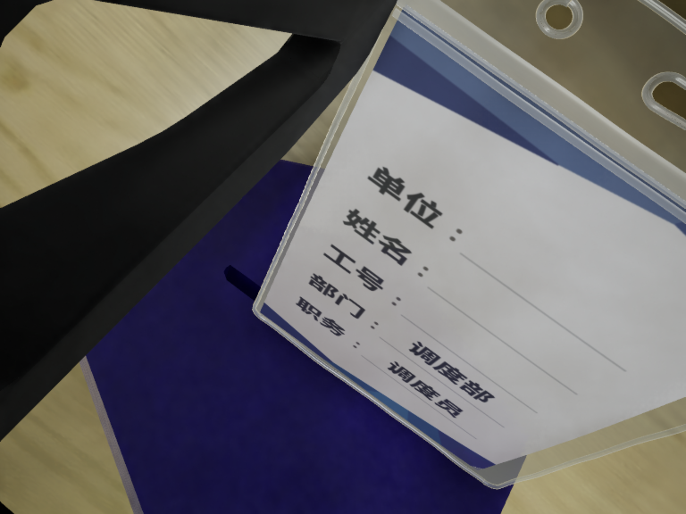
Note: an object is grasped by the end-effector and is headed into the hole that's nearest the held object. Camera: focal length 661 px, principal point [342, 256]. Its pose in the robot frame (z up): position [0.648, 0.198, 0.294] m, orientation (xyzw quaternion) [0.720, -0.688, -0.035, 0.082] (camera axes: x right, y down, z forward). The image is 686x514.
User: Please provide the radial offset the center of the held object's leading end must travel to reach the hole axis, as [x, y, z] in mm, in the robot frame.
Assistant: [13.7, 4.5, -8.8]
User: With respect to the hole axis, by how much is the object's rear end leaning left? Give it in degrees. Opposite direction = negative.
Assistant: 0
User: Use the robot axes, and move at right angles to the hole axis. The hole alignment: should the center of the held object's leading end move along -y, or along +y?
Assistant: +y
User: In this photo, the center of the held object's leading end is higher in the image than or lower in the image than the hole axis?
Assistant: lower
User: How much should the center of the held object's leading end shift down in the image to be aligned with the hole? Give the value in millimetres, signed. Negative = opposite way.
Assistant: -16
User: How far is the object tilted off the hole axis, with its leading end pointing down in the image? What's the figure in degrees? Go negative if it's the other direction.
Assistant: 1
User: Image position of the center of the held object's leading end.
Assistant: [370, 399]
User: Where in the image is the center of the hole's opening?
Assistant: [337, 353]
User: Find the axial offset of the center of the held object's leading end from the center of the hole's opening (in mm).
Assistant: 14 mm
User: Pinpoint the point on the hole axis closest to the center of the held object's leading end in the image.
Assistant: [352, 336]
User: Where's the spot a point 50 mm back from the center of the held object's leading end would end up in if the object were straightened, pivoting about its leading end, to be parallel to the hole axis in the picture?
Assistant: [456, 334]
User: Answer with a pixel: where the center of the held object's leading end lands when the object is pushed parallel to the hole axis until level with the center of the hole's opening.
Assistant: [352, 412]
